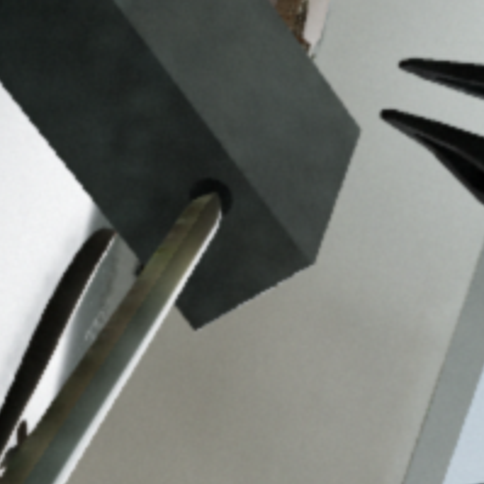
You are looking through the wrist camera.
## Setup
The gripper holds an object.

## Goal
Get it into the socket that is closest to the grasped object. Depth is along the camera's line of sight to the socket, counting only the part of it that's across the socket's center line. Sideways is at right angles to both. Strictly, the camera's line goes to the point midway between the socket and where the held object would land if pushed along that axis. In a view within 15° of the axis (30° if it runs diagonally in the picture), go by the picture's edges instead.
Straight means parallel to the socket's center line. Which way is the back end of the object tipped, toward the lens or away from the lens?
Toward the lens

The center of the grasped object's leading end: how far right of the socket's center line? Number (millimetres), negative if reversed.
0

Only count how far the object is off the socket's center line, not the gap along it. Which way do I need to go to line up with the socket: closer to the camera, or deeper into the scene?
Deeper into the scene.

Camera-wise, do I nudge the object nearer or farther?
farther

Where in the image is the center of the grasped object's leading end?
[215, 195]

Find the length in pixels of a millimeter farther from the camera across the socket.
6.3

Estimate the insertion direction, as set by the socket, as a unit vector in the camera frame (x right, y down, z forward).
[0.22, -0.42, 0.88]

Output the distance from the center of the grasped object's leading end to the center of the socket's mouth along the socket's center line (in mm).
2 mm

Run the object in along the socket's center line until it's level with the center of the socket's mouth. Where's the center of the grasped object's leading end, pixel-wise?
[218, 190]
